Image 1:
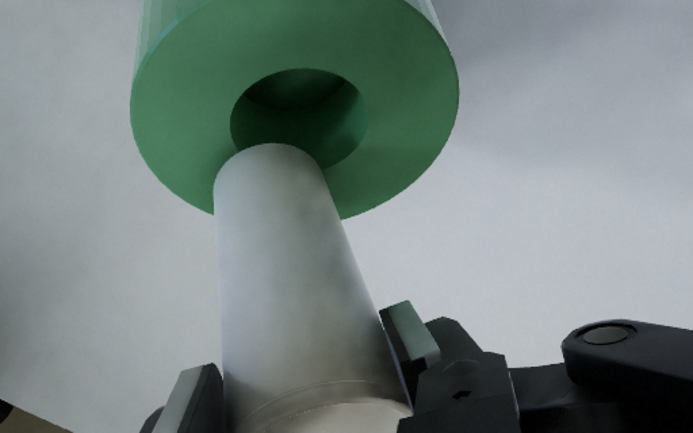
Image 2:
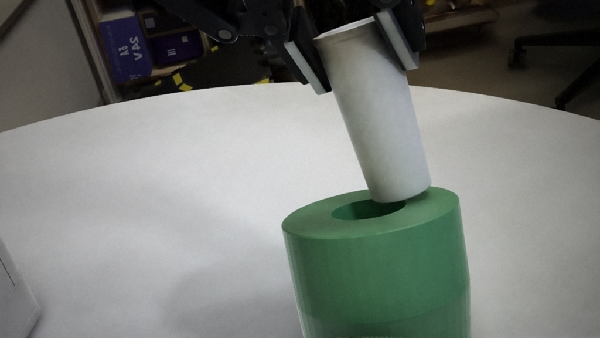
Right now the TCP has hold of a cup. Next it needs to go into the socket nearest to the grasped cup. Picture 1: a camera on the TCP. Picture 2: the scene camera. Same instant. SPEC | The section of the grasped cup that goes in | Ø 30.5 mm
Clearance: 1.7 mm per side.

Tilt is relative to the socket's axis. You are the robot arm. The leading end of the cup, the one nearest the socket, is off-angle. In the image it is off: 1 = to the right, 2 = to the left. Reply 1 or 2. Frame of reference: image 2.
1

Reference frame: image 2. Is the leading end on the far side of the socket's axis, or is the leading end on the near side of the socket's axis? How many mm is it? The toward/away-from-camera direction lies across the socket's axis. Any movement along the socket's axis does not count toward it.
far side, 12 mm

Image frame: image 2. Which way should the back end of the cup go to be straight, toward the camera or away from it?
Away from the camera, by 5°.

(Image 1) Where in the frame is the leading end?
(268, 187)

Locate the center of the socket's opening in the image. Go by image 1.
(300, 125)

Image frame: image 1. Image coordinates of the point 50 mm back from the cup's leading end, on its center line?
(301, 336)

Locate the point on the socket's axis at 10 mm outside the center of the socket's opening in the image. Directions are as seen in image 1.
(304, 153)

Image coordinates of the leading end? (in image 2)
(401, 190)

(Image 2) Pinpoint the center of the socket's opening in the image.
(368, 208)

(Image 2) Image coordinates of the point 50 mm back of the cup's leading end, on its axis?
(370, 87)

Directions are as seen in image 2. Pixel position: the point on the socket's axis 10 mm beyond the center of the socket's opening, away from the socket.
(364, 186)

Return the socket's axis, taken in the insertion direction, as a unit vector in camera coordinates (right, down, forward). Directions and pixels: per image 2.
[0.18, 0.97, 0.17]

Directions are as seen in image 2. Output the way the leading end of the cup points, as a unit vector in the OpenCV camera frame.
[0.32, 0.92, 0.25]

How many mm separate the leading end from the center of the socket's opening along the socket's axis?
3 mm

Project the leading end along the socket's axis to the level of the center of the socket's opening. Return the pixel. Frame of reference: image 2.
(402, 196)

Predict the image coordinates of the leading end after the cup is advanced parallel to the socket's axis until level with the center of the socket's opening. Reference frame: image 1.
(268, 178)

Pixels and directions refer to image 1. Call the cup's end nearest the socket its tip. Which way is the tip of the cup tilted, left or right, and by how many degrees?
Left, 5 degrees

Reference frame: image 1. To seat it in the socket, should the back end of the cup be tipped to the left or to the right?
left

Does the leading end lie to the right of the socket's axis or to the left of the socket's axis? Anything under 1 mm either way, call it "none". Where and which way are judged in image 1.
left

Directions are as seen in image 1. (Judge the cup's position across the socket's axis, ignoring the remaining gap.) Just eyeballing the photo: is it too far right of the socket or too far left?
It's too far left.
